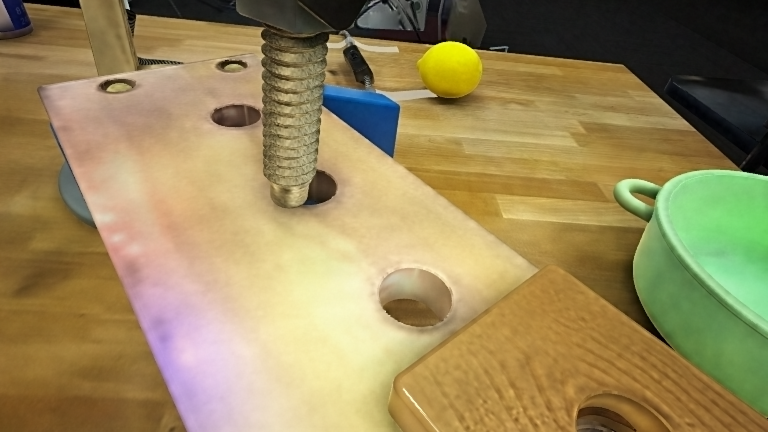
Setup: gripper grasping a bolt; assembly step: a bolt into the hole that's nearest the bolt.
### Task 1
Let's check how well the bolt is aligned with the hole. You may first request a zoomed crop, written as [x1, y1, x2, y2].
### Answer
[130, 0, 430, 300]
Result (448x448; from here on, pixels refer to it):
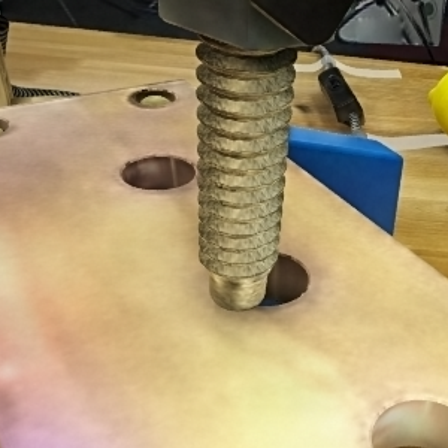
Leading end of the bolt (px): x=237, y=294
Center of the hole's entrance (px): x=265, y=277
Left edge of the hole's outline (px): x=220, y=278
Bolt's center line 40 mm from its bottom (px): x=247, y=29
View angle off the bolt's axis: 48°
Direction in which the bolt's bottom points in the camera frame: [-0.18, 0.71, 0.68]
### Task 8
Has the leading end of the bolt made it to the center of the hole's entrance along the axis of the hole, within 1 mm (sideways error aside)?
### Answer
Yes
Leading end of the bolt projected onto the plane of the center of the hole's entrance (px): x=237, y=299
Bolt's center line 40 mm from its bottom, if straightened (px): x=220, y=20
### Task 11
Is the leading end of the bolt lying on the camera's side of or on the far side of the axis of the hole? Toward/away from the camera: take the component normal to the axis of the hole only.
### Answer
Camera's side
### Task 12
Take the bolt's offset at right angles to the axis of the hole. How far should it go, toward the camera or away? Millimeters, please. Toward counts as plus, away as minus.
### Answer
-5.4 mm
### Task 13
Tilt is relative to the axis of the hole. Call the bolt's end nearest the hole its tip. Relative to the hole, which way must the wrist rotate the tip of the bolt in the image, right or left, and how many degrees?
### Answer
Right, 4 degrees
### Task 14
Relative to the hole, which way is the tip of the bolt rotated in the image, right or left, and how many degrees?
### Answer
Left, 4 degrees
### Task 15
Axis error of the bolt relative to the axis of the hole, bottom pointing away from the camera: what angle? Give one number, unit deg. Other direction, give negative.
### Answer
3
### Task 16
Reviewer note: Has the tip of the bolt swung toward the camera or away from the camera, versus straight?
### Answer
The tip has swung 3° away from the camera.
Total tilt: 5°
